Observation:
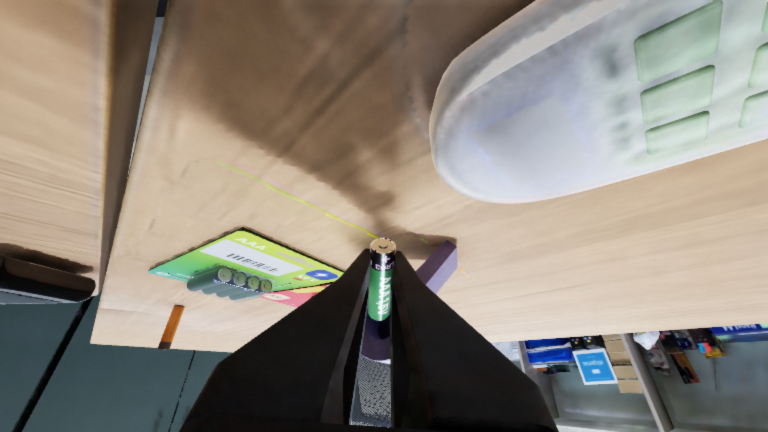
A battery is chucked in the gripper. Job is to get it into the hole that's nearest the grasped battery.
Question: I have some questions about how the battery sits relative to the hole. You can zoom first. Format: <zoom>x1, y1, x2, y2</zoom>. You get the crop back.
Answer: <zoom>300, 260, 430, 390</zoom>
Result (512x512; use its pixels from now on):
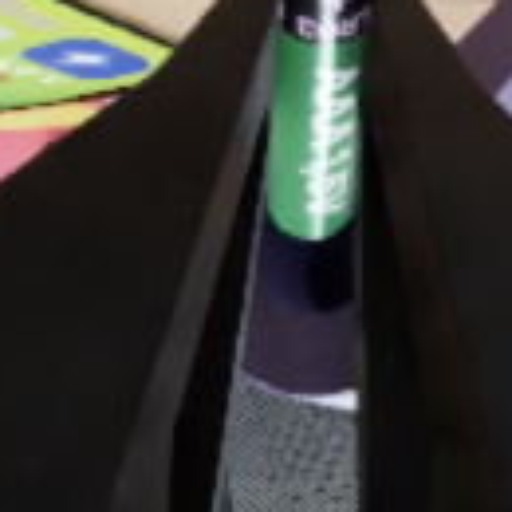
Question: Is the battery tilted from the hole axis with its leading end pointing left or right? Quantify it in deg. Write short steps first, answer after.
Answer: Leading end at (310, 204)
30 mm back along its center line: (321, 36)
If it were straight, that would be at (235, 145)
The difference has a component of 73.3 px right
At about 9.29 px/mm, that's 73.3 / 9.29 = 7.9 mm
Its back end leans asin(7.9 / 30) = 15° that way, so its leading end points left
=> 15 degrees left
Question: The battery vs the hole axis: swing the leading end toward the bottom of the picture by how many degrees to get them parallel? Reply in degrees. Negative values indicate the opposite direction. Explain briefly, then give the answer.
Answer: Leading end at (310, 204)
30 mm back along its center line: (321, 36)
If it were straight, that would be at (235, 145)
The difference has a component of 114.3 px toward the top of the picture
At about 9.47 px/mm, that's 114.3 / 9.47 = 12.1 mm
Its back end leans asin(12.1 / 30) = 24° that way, so its leading end points toward the bottom of the picture
=> -24
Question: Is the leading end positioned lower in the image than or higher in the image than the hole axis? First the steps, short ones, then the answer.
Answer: Leading end at (310, 204), hole at (316, 243)
Gap along the axis ≈ 4.2 mm
Pushed straight in, it lands at (318, 211)
Its miss has a component of 32.3 px toward the top of the picture
Scale that way ≈ 8.33 px/mm
Offset = 32.3 / 8.33 = 3.9 mm
=> higher
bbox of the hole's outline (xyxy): [255, 178, 379, 312]
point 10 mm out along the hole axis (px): (296, 229)
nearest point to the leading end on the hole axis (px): (308, 238)
